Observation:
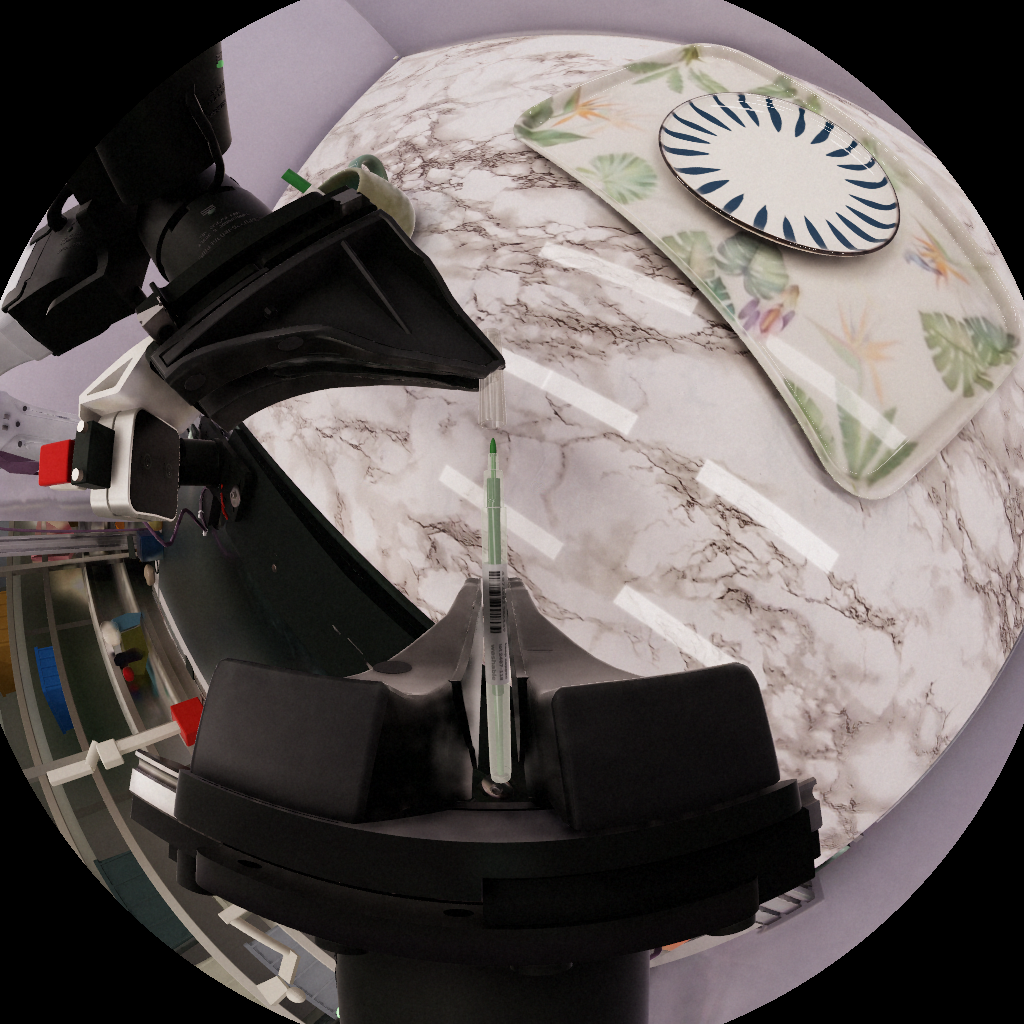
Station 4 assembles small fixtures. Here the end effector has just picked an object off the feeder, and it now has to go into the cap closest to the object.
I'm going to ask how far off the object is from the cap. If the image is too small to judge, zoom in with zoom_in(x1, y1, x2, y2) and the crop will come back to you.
zoom_in(430, 400, 540, 510)
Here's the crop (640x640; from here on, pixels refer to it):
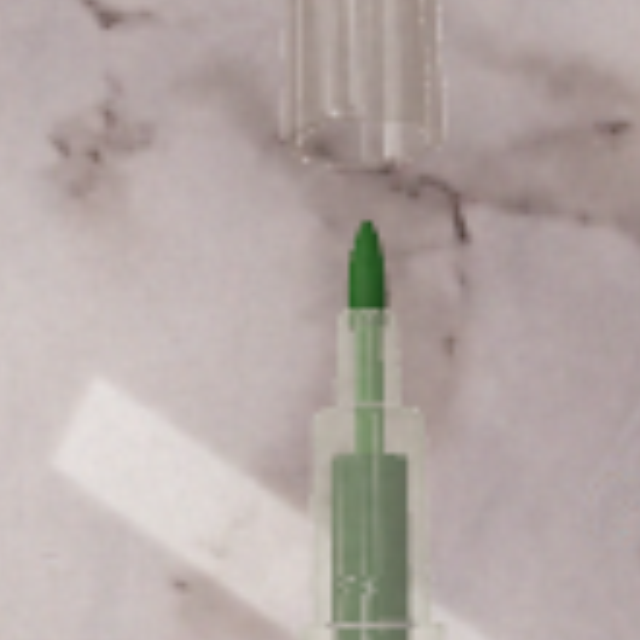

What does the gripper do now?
Tilt the object's tail end 6° nearer to the camera, pivoting on its leading end. Shift the object 5.6 mm nearer to the camera. Then push it straight in.

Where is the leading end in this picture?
(366, 220)

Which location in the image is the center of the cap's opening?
(365, 142)

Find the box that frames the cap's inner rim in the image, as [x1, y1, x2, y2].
[299, 120, 430, 162]

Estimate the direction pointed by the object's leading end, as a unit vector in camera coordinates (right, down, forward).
[-0.02, -1.00, 0.00]

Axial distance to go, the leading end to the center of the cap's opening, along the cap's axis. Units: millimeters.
3.6 mm

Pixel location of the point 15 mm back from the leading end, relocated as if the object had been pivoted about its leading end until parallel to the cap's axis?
(375, 439)

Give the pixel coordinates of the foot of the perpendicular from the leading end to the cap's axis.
(367, 194)

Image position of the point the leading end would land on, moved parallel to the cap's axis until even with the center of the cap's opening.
(364, 169)
